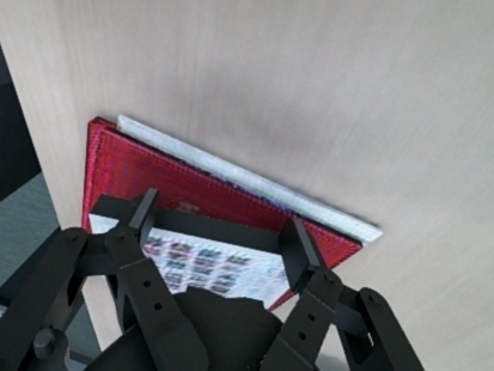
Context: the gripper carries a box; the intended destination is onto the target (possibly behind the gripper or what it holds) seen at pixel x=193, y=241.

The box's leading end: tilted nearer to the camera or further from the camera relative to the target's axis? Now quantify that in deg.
6° nearer
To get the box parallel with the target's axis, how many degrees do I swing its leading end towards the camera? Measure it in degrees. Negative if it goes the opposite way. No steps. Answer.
-6
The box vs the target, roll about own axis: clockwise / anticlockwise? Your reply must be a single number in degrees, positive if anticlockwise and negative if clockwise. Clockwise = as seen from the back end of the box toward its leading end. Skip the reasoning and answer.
+9
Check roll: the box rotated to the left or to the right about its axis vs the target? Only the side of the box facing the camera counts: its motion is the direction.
Left
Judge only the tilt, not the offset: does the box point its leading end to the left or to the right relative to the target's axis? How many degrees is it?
8° left
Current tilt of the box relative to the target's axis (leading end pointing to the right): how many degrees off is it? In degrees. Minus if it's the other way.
-8
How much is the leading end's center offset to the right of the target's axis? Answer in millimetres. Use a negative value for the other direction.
+4
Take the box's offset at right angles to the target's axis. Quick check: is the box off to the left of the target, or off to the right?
It's off to the right.
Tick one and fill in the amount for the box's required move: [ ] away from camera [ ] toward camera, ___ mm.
Away from camera, 17 mm
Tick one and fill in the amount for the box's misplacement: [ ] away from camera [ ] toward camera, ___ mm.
Toward camera, 17 mm
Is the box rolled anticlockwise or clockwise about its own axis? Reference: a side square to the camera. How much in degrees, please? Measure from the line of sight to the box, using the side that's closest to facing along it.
4° clockwise
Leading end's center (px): (194, 252)
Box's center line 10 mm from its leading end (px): (192, 263)
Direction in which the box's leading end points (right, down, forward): [0.13, -0.65, 0.75]
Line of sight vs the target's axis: 54°
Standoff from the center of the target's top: 21 mm
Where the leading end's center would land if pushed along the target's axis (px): (201, 232)
